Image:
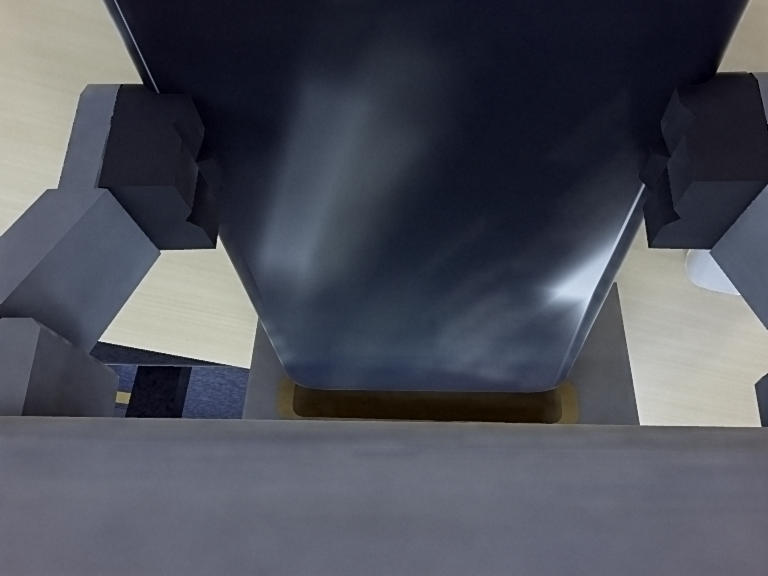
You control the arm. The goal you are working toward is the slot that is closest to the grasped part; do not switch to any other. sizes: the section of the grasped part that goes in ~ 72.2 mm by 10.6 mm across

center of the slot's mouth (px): [426, 399]
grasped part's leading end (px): [425, 375]
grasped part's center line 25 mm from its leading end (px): [425, 337]
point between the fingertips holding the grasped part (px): [427, 98]
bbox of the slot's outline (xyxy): [290, 375, 563, 424]
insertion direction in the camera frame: [0.03, 0.54, 0.84]
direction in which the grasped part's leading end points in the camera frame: [0.06, 0.47, 0.88]

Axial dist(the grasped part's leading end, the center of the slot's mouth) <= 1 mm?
no
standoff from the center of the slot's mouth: 8 mm
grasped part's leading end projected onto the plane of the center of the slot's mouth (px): [425, 387]
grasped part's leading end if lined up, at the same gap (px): [426, 387]
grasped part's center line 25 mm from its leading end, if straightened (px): [427, 330]

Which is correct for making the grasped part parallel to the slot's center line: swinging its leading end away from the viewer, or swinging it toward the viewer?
toward

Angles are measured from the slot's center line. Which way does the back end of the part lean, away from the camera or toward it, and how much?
Toward the camera, 5 degrees.

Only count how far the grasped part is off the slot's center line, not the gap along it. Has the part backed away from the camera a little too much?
Yes

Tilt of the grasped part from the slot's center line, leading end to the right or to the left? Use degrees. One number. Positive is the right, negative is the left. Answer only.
1

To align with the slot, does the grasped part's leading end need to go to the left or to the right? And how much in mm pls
0 mm

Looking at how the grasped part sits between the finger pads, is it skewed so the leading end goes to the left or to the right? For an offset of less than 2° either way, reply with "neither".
neither
